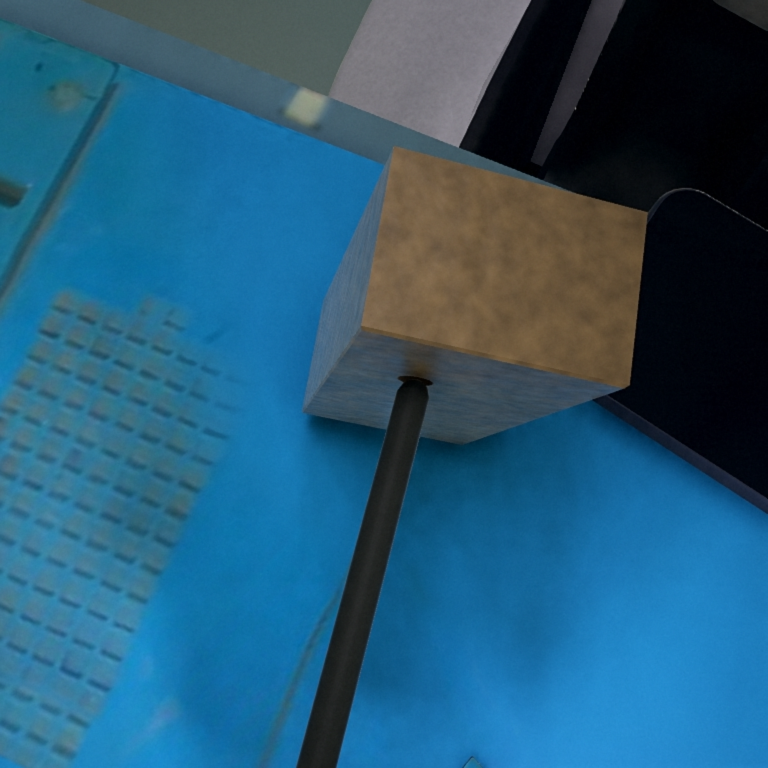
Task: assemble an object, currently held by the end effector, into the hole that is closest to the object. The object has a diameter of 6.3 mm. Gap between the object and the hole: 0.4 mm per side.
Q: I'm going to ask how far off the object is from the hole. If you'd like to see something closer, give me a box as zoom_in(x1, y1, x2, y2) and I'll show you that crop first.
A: zoom_in(300, 340, 520, 560)
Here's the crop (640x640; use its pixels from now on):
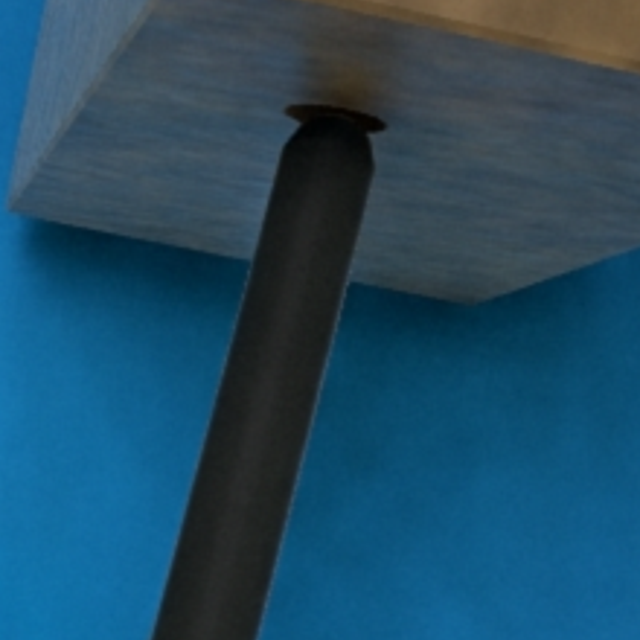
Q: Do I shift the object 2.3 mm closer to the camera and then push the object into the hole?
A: No. That move goes the wrong way. Swing the object's tail end 5 deg right and 10 deg farther from the camera, pivoting on its leading end. Shift the object 2.3 mm farther from the camera. Then push it straight in.
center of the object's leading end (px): (339, 119)
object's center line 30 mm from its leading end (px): (226, 554)
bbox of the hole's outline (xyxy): [282, 104, 388, 133]
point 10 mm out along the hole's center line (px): (311, 263)
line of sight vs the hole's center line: 77 deg
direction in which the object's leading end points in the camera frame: [0.25, -0.90, 0.37]
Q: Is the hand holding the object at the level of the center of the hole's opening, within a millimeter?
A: yes
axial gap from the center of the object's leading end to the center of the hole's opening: 0.5 mm
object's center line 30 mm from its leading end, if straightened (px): (265, 572)
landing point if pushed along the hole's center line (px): (340, 112)
